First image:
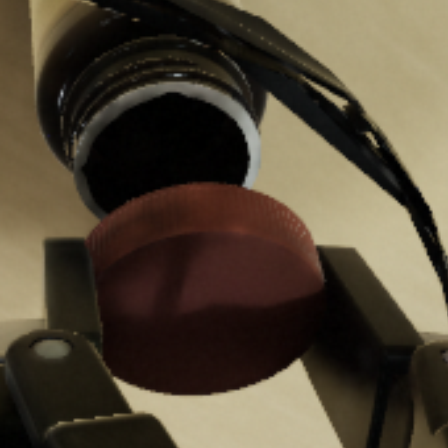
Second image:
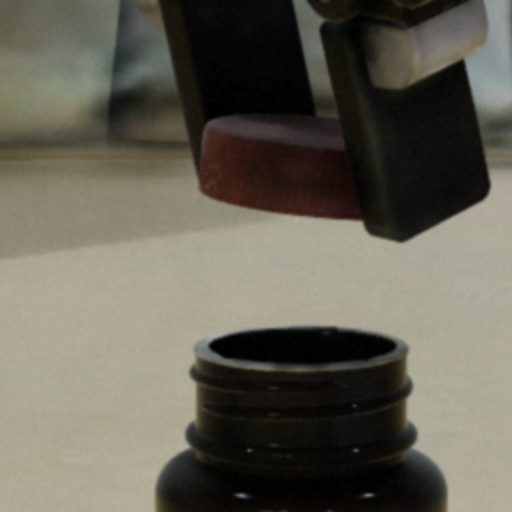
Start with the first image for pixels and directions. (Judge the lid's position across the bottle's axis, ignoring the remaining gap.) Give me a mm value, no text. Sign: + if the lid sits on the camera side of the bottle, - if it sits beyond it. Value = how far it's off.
-6.7

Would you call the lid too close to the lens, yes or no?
No

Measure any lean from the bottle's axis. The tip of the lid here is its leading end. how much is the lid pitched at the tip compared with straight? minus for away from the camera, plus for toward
+4°

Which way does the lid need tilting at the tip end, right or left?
Left
